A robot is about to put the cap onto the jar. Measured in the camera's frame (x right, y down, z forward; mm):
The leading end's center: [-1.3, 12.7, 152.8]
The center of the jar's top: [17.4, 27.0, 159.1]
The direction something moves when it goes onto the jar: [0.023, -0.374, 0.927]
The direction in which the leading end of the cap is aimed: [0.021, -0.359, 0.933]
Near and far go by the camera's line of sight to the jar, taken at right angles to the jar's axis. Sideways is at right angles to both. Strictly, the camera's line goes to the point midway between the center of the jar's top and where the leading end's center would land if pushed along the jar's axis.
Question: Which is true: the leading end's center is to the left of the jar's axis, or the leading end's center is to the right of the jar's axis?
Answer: left
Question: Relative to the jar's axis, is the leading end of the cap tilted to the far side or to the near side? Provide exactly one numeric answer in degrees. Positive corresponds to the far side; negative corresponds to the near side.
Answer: 1
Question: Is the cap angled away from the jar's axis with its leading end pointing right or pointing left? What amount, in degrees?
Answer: 0 deg
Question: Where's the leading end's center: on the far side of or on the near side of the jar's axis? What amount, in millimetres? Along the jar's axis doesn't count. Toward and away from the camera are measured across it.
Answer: 16.8 mm to the near side
